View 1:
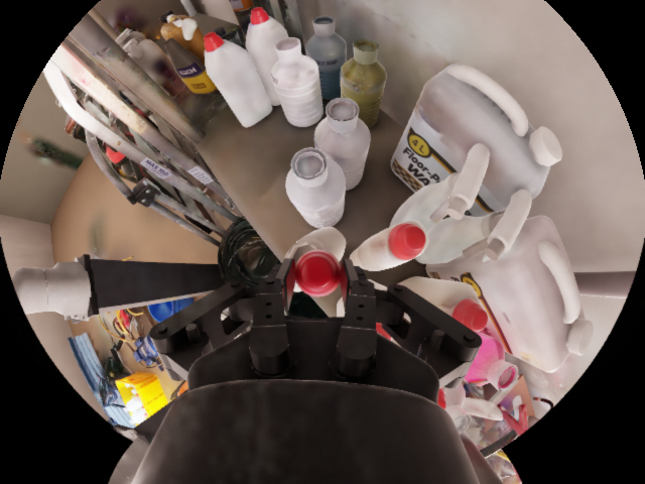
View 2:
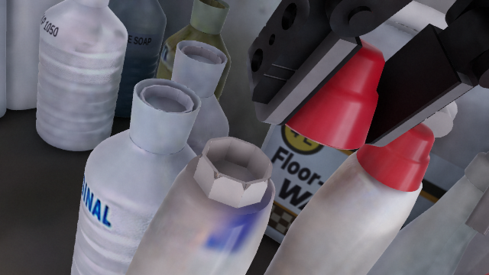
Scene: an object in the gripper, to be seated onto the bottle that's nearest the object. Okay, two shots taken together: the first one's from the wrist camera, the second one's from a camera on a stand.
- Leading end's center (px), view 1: (318, 273)
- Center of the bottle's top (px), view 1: (304, 257)
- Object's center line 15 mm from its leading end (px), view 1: (317, 272)
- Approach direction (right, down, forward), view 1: [0.07, 0.10, 0.99]
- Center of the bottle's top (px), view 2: (238, 158)
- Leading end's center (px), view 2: (314, 119)
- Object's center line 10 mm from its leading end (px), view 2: (328, 93)
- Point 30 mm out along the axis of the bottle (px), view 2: (265, 89)
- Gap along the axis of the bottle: 27.8 mm
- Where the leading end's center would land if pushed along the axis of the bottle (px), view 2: (283, 181)
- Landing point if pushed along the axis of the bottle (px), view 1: (321, 271)

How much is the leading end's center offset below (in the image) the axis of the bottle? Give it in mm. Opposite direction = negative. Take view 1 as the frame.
12.0

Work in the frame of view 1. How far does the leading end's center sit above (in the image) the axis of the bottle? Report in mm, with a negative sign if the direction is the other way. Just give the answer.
-12.0

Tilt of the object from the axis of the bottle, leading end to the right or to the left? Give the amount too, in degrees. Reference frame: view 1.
4° left

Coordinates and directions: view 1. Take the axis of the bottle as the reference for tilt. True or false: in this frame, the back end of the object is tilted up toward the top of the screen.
True
